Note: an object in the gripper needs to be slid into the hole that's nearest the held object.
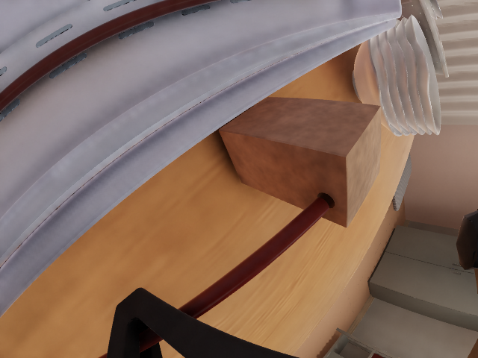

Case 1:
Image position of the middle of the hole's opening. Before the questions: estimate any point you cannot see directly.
(325, 200)
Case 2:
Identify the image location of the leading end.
(322, 204)
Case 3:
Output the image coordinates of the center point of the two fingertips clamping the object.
(136, 302)
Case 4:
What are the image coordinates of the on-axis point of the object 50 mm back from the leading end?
(214, 294)
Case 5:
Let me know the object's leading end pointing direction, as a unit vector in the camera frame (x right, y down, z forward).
[0.78, -0.56, 0.27]
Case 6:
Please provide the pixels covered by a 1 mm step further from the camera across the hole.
1.5
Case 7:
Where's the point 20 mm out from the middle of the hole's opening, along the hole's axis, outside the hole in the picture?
(295, 238)
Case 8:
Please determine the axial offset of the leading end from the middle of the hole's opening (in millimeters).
2.4 mm
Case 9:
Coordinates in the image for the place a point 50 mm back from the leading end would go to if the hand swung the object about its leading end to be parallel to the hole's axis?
(227, 310)
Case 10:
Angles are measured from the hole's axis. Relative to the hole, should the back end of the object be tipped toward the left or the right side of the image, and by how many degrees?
Toward the right side, 8 degrees
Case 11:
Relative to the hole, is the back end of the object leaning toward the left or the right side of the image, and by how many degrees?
Toward the left side, 8 degrees
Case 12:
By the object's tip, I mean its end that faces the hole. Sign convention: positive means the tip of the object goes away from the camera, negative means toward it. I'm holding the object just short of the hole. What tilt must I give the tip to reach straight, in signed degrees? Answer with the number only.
5
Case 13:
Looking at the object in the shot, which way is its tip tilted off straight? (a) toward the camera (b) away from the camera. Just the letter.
a
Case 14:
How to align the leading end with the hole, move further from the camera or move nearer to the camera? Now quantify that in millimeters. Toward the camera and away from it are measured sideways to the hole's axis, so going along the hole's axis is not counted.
further, 0.4 mm
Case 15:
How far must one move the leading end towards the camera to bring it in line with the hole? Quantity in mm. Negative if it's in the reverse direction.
-0.4
